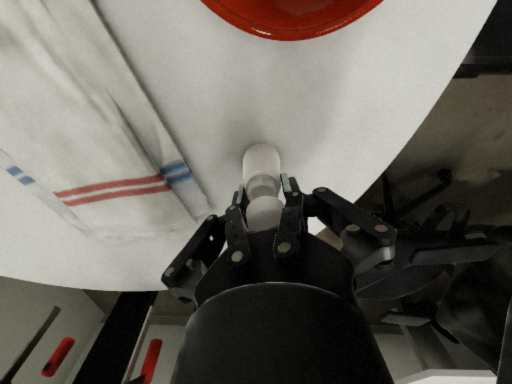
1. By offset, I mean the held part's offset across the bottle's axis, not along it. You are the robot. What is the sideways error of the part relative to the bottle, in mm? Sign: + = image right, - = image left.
+1.9 mm
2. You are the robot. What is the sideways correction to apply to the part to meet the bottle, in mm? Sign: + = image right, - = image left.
-1.9 mm
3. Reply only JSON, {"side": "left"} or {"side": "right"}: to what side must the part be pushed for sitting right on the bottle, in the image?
{"side": "left"}
